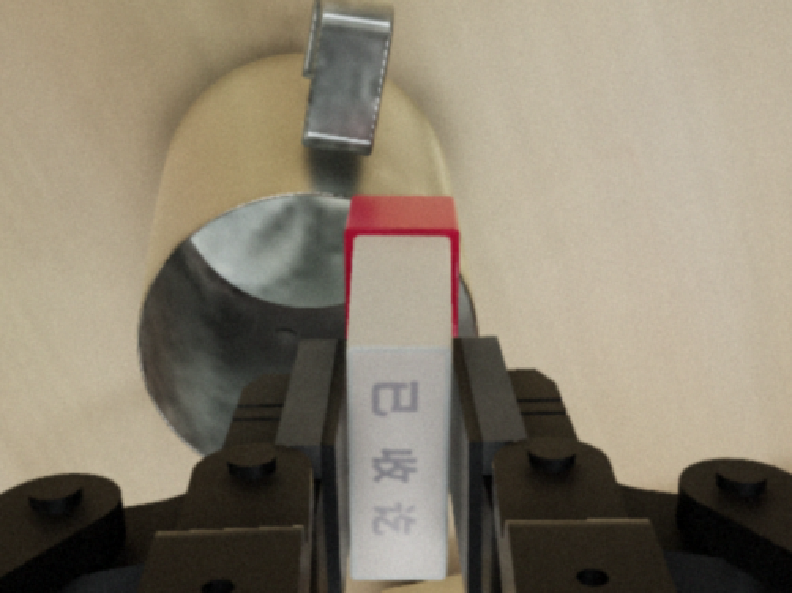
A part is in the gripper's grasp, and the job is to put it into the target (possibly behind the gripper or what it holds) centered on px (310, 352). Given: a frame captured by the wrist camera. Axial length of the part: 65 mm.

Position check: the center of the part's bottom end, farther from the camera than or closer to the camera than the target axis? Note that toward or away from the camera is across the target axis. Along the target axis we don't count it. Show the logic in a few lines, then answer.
Leading end at (402, 300), target at (310, 352)
Gap along the axis ≈ 3.6 mm
Pushed straight in, it lands at (401, 291)
Its miss has a component of 53.1 px closer to the camera
Scale that way ≈ 4.89 px/mm
Offset = 53.1 / 4.89 = 10.9 mm
Answer: Closer
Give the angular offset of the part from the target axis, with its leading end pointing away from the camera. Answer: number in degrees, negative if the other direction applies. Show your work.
If it were straight, the part would be seen about 27° from end-on
It's seen about 19° from end-on
Its back end leans 27 - 19 = 8° closer to the camera, so its leading end points farther from the camera
Answer: +8
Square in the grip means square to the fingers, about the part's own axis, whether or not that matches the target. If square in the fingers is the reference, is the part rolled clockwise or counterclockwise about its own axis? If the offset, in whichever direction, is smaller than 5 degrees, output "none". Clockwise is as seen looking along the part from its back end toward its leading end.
none
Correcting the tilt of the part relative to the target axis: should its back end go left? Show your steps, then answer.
Leading end at (402, 300)
50 mm back along its center line: (399, 419)
If it were straight, that would be at (429, 461)
The difference has a component of 27.3 px left
At about 7.28 px/mm, that's 27.3 / 7.28 = 3.8 mm
Its back end leans asin(3.8 / 50) = 4° that way, so its leading end points right
Answer: No
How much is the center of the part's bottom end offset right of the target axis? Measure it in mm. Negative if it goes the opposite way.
+17.2
